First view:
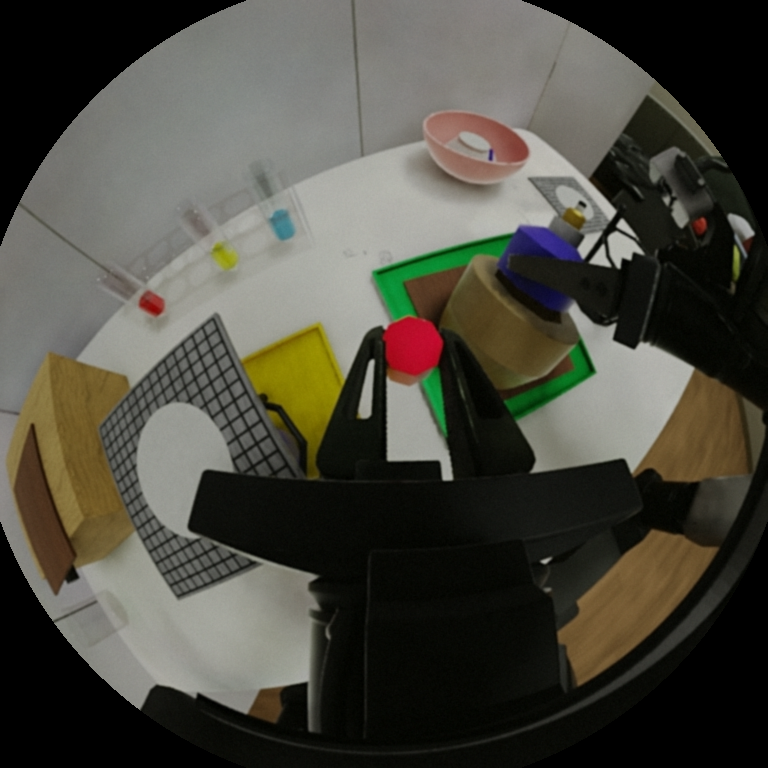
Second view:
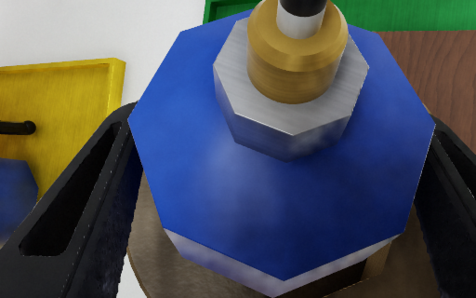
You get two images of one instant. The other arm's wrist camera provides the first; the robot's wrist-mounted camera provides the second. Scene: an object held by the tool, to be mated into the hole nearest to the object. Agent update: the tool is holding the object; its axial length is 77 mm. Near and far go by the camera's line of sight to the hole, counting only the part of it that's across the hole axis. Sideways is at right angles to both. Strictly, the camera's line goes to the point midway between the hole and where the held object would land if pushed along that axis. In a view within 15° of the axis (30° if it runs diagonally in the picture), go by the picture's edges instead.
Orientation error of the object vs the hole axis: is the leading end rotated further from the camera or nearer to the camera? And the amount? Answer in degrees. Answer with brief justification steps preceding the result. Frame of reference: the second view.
Leading end at (271, 174)
50 mm back along its center line: (287, 83)
If it were straight, that would be at (288, 90)
The difference has a component of 7.0 px further from the camera
At about 4.61 px/mm, that's 7.0 / 4.61 = 1.5 mm
Its tail end leans asin(1.5 / 50) = 2° that way, so its leading end points nearer to the camera
Answer: 2° nearer
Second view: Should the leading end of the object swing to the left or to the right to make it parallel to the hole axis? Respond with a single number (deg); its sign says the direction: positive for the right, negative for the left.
-1
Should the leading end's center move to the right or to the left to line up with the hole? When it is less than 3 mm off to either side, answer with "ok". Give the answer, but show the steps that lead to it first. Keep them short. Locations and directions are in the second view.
Leading end at (271, 174), hole at (294, 189)
Gap along the axis ≈ 10.6 mm
Pushed straight in, it lands at (269, 185)
Its miss has a component of 25.0 px to the left
Scale that way ≈ 3.2 px/mm
Offset = 25.0 / 3.2 = 7.8 mm
Answer: right
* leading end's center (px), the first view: (533, 283)
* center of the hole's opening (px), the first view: (530, 294)
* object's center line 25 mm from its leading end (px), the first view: (549, 258)
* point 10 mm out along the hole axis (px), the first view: (536, 284)
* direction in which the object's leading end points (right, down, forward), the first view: [-0.28, 0.61, 0.74]
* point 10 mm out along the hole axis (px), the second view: (297, 179)
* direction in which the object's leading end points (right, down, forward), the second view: [0.01, 0.40, 0.92]
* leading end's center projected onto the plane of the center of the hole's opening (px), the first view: (525, 293)
